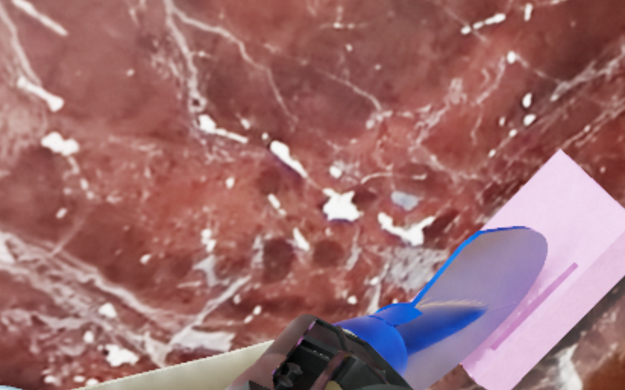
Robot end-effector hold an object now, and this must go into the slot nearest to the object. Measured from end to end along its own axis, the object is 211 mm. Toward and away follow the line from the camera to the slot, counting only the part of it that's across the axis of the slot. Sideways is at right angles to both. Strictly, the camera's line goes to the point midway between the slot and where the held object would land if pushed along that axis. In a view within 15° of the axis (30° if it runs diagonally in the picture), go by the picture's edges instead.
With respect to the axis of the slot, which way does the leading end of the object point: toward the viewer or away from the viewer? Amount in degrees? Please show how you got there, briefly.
Leading end at (519, 300)
50 mm back along its center line: (456, 320)
If it were straight, that would be at (435, 234)
The difference has a component of 58.2 px toward the viewer
At about 3.26 px/mm, that's 58.2 / 3.26 = 17.9 mm
Its back end leans asin(17.9 / 50) = 21° that way, so its leading end points away from the viewer
Answer: Away, 21°
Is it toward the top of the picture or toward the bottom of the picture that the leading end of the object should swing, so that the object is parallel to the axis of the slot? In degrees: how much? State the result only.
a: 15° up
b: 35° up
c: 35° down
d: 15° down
d
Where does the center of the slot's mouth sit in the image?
(533, 306)
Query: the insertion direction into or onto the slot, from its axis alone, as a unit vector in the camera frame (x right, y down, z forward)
[0.37, 0.32, 0.87]
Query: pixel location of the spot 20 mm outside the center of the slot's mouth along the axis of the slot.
(504, 282)
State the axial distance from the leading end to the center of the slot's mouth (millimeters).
9.9 mm
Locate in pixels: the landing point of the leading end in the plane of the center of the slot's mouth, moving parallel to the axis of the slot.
(533, 312)
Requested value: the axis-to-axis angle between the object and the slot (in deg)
26°
